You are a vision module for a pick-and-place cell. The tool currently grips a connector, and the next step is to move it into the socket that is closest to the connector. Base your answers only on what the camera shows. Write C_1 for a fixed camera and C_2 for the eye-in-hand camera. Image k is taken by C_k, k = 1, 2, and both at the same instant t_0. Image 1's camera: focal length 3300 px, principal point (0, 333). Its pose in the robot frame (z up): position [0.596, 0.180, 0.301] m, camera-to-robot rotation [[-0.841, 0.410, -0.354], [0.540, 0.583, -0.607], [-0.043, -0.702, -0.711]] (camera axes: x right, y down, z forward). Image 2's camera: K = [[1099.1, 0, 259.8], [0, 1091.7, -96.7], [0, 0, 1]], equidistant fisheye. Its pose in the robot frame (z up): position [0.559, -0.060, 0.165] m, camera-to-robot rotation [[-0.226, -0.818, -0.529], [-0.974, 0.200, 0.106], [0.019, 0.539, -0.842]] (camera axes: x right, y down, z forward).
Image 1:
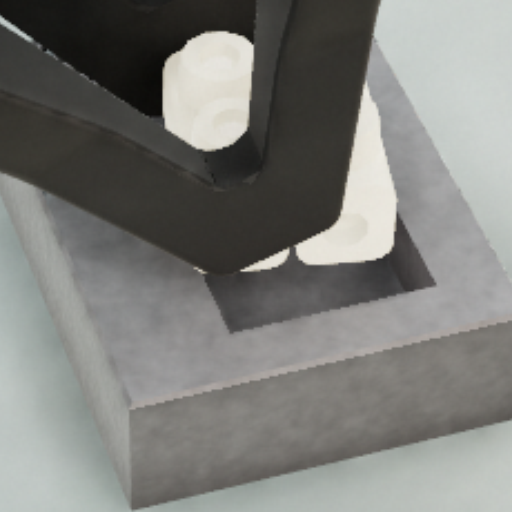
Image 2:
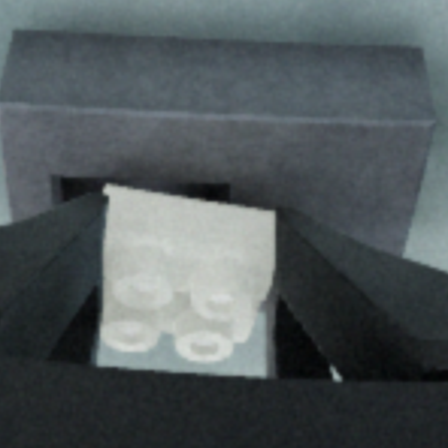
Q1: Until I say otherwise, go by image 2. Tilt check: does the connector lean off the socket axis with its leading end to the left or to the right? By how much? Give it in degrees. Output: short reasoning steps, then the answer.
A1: Leading end at (178, 238)
10 mm back along its center line: (175, 294)
If it were straight, that would be at (176, 293)
The difference has a component of 0.0 px to the left
At about 7.4 px/mm, that's 0.0 / 7.4 = 0.0 mm
Its rear end leans asin(0.0 / 10) = 0° that way
Final answer: 0°
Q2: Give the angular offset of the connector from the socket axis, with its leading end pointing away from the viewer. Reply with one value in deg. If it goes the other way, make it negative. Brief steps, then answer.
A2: If it were straight, the connector would be seen about 50° from end-on
It's seen about 51° from end-on
Its rear end leans 51 - 50 = 1° away from the viewer, so its leading end points toward the viewer
Final answer: -1
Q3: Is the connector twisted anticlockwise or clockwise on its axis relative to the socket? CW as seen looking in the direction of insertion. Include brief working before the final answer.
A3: Across its leading end, its midline runs from (96, 224) to (259, 250)
Matched to the socket, that would run from (95, 233) to (261, 241)
So it's rolled about 10° clockwise
Final answer: clockwise
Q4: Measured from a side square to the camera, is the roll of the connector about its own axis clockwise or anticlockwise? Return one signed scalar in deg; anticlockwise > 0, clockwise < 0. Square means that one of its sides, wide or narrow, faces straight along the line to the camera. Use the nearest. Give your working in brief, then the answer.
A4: Across its leading end, its midline runs from (96, 224) to (259, 250)
Square to the camera, that would run from (95, 233) to (261, 241)
So it's rolled about 10° clockwise
Final answer: -10
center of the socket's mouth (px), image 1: (293, 228)
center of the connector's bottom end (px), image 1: (274, 189)
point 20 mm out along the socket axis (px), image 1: (297, 83)
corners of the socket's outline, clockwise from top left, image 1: (155, 174), (353, 130), (437, 285), (230, 333)
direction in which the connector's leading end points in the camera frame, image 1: [0.03, 0.70, 0.71]
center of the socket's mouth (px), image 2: (141, 232)
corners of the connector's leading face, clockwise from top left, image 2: (107, 178), (277, 206), (242, 290), (86, 266)
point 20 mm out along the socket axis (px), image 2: (133, 346)
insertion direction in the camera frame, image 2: [-0.02, -0.54, 0.84]
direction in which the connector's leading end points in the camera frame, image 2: [-0.02, -0.55, 0.83]
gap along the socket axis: 1.0 mm
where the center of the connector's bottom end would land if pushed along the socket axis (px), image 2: (178, 232)
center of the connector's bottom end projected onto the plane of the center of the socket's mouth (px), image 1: (274, 196)
